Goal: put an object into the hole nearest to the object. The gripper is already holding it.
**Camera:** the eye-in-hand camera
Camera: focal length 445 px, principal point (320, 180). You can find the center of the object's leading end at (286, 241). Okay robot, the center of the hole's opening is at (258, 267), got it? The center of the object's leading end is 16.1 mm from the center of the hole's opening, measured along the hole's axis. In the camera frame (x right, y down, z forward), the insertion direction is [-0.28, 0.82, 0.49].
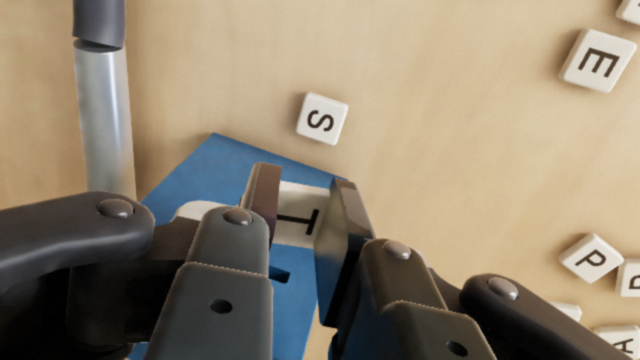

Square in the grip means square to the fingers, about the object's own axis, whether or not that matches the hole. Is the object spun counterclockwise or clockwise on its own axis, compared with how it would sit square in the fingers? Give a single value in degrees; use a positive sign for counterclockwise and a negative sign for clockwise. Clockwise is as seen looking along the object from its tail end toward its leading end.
6.7
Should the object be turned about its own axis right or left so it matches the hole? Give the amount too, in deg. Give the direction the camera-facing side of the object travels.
left, 17.3 degrees
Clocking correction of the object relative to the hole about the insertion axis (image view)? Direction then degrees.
CW 17.3 deg
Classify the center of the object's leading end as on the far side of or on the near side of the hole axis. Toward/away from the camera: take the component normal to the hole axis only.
near side
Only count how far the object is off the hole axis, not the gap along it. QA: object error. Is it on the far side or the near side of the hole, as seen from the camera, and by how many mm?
Near side, 4 mm
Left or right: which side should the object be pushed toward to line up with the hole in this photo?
left
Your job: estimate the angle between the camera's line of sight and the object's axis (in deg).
52.1 degrees
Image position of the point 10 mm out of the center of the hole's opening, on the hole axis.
(265, 243)
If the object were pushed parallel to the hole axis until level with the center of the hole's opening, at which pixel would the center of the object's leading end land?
(273, 281)
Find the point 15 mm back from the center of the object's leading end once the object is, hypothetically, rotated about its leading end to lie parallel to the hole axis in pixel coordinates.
(300, 200)
